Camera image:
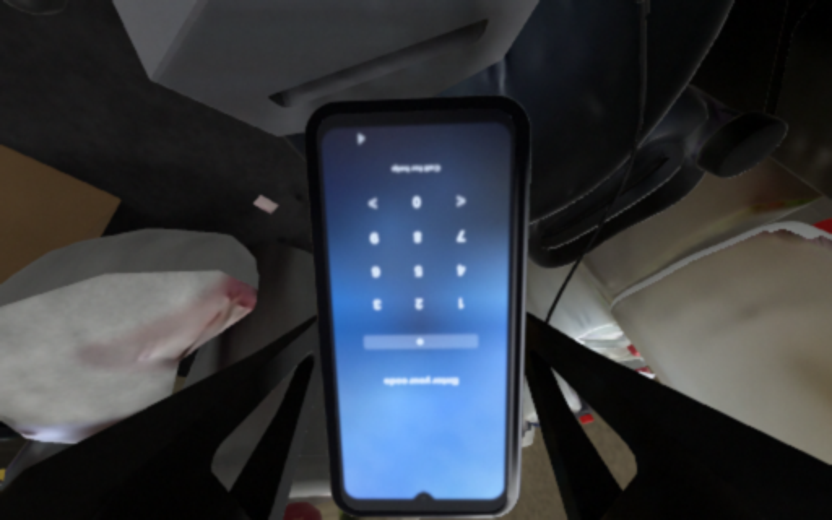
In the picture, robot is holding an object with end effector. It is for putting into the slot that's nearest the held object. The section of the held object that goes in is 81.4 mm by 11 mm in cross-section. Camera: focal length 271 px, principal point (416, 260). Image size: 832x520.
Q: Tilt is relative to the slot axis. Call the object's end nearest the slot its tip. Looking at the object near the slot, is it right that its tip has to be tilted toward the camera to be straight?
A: Yes
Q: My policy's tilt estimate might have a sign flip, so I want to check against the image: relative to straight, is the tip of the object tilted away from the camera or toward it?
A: The tip is tilted away from the camera.
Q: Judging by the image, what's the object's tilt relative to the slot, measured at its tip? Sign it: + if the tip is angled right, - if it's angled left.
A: 15°
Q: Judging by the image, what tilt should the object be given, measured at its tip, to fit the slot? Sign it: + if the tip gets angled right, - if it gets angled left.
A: -15°
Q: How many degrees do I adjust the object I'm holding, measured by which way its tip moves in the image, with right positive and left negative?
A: -15°
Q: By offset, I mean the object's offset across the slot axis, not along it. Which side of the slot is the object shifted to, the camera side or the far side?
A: The camera side, 9.3 mm.
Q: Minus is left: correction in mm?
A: -10.0 mm
